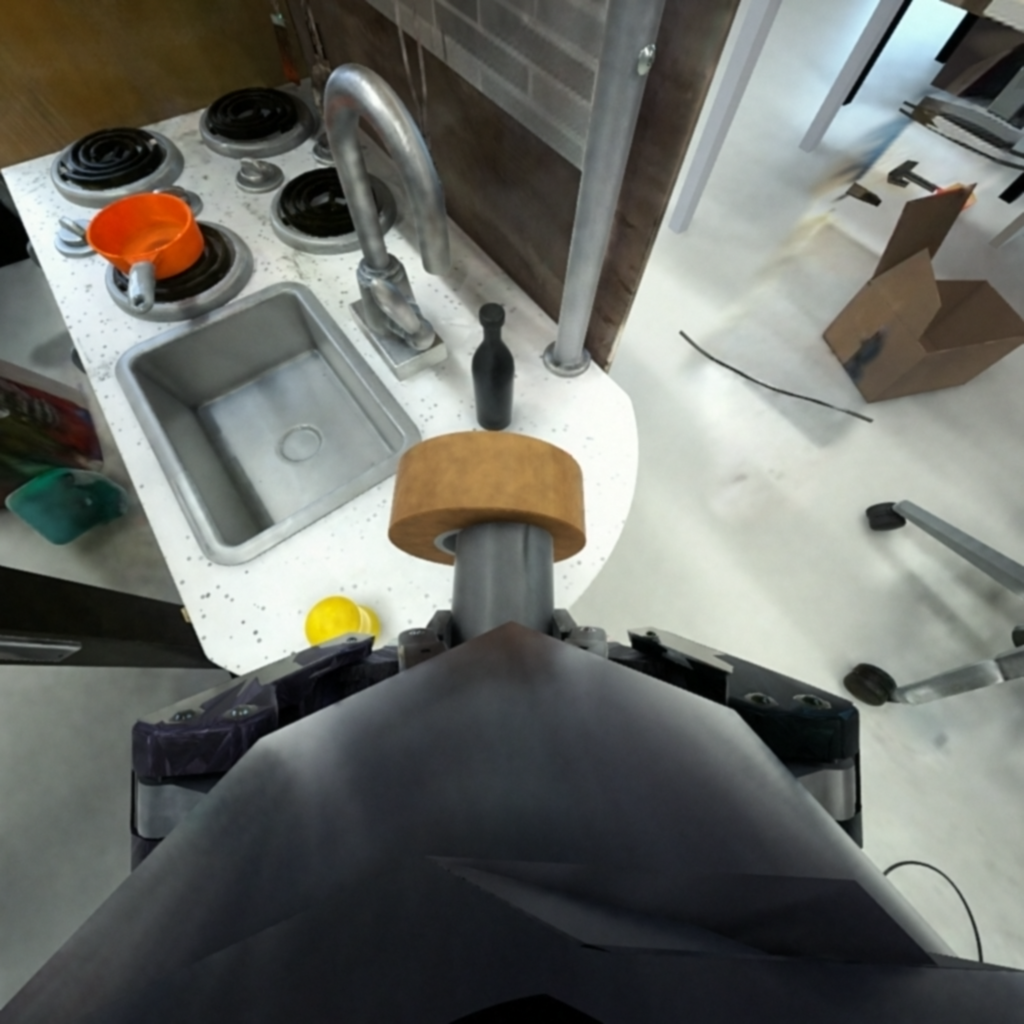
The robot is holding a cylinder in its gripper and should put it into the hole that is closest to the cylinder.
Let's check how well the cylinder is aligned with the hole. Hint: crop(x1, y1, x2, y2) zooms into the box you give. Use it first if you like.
crop(400, 410, 650, 660)
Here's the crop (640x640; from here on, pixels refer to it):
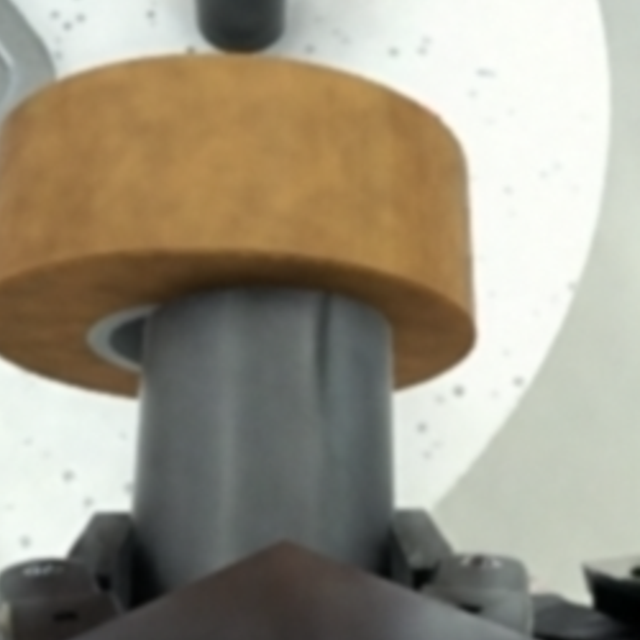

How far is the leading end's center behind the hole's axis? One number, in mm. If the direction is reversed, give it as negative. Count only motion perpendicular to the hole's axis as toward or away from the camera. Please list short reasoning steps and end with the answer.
Leading end at [268, 328], hole at [225, 347]
Gap along the axis ≈ 1.5 mm
Pushed straight in, it lands at [268, 321]
Its miss has a component of 27.8 px toward the viewer
Scale that way ≈ 1.69 px/mm
Offset = 27.8 / 1.69 = 16.4 mm
So: -16.4

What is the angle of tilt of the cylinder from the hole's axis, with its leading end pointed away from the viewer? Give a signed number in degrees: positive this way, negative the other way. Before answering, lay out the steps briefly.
If it were straight, the cylinder would be seen about 71° from end-on
It's seen about 71° from end-on
Its tail end leans 71 - 71 = 0°
So: 0
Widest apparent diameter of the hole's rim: 232 px
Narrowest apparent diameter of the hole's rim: 70 px
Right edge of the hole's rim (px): [341, 351]
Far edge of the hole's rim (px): [226, 379]
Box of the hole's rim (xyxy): [109, 308, 341, 378]
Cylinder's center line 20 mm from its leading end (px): [265, 440]
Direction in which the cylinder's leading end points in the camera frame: [0.01, -0.92, 0.38]
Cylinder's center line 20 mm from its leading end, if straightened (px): [265, 440]
